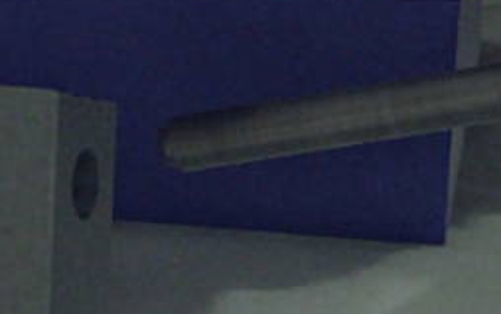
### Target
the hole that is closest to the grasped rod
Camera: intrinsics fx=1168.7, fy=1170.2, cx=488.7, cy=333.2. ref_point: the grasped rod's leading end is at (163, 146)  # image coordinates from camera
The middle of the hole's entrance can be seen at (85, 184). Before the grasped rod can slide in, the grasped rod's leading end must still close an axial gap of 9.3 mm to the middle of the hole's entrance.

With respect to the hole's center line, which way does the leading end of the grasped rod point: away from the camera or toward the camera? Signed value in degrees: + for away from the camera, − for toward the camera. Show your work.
If it were straight, the grasped rod would be seen about 73° from end-on
It's seen about 69° from end-on
Its tail end leans 73 - 69 = 4° toward the camera, so its leading end points away from the camera
Answer: 4
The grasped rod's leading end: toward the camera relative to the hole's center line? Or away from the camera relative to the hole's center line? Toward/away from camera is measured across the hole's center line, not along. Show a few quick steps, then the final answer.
Leading end at (163, 146), hole at (85, 184)
Gap along the axis ≈ 9.3 mm
Pushed straight in, it lands at (79, 139)
Its miss has a component of 8.0 px toward the camera
Scale that way ≈ 3.38 px/mm
Offset = 8.0 / 3.38 = 2.4 mm
Answer: toward
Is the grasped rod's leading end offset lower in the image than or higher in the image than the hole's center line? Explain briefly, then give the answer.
Leading end at (163, 146), hole at (85, 184)
Gap along the axis ≈ 9.3 mm
Pushed straight in, it lands at (79, 139)
Its miss has a component of 44.6 px up in the image
Scale that way ≈ 9.04 px/mm
Offset = 44.6 / 9.04 = 4.9 mm
Answer: higher
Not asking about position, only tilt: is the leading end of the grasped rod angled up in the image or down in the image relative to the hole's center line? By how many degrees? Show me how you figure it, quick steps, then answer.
Leading end at (163, 146)
30 mm back along its center line: (429, 103)
If it were straight, that would be at (434, 170)
The difference has a component of 65.9 px up in the image
At about 9.35 px/mm, that's 65.9 / 9.35 = 7.0 mm
Its tail end leans asin(7.0 / 30) = 13° that way, so its leading end points down in the image
Answer: down, 13°
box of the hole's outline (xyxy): [71, 148, 98, 220]
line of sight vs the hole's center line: 69°
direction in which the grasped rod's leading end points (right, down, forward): [-0.98, 0.14, 0.12]
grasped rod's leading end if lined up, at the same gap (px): (167, 191)
